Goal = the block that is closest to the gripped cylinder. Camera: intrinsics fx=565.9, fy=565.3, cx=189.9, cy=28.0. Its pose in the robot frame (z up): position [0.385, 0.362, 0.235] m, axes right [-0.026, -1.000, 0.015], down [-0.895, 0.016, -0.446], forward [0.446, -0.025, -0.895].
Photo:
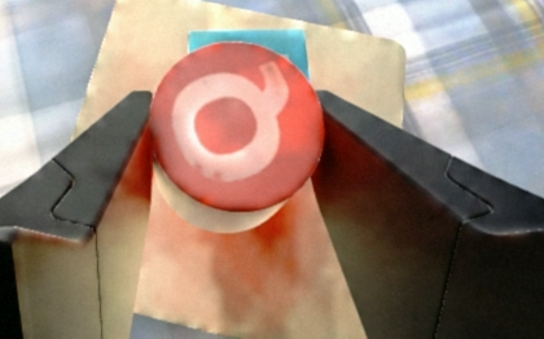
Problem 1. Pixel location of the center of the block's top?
[250, 83]

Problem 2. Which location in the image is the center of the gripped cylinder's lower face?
[223, 159]

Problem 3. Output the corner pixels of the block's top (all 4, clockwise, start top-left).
[187, 28], [305, 26], [320, 143], [190, 146]

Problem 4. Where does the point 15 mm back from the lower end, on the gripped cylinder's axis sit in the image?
[229, 140]

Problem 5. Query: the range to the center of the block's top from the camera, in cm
13.5 cm

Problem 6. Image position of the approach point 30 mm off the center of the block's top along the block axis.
[268, 26]

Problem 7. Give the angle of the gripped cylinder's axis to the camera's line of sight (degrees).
15

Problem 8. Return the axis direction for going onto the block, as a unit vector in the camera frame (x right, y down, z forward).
[-0.01, 0.45, 0.89]

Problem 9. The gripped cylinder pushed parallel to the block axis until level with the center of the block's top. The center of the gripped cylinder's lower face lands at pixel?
[222, 162]

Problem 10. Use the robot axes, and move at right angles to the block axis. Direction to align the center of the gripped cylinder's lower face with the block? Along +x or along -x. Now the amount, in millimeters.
18.5 mm +x

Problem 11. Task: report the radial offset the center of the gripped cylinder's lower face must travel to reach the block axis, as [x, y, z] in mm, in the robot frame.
[18.5, -7.7, 0.0]

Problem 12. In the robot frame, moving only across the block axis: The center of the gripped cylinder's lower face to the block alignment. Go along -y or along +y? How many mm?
7.7 mm -y

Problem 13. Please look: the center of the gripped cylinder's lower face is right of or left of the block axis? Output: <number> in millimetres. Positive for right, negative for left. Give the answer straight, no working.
-1.1

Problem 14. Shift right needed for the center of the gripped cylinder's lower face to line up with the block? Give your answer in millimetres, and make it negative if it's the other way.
1.1

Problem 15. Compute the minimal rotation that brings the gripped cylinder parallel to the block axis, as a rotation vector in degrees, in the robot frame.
[-1, 0, 0]

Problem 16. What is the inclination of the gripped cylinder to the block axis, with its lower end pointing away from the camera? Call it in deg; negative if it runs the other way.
0

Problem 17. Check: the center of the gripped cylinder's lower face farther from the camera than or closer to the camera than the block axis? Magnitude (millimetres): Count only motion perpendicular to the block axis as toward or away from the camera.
20.0 mm closer
